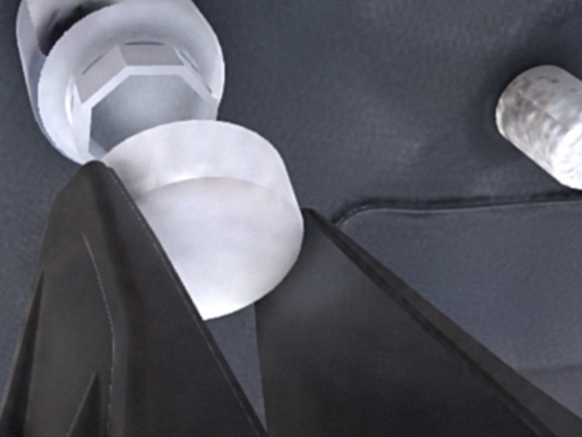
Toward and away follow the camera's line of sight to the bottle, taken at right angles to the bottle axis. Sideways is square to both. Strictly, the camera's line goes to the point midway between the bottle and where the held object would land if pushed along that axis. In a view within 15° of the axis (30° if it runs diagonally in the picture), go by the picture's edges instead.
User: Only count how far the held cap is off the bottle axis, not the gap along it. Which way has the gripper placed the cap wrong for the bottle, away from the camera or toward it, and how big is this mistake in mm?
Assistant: Toward the camera, 1 mm.
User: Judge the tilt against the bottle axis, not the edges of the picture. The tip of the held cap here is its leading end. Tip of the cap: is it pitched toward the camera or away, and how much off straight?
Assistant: Toward, 10°
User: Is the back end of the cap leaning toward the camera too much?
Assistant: No
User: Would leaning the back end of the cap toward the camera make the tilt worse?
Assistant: No
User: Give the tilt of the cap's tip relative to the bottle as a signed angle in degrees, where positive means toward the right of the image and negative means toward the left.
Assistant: +9°
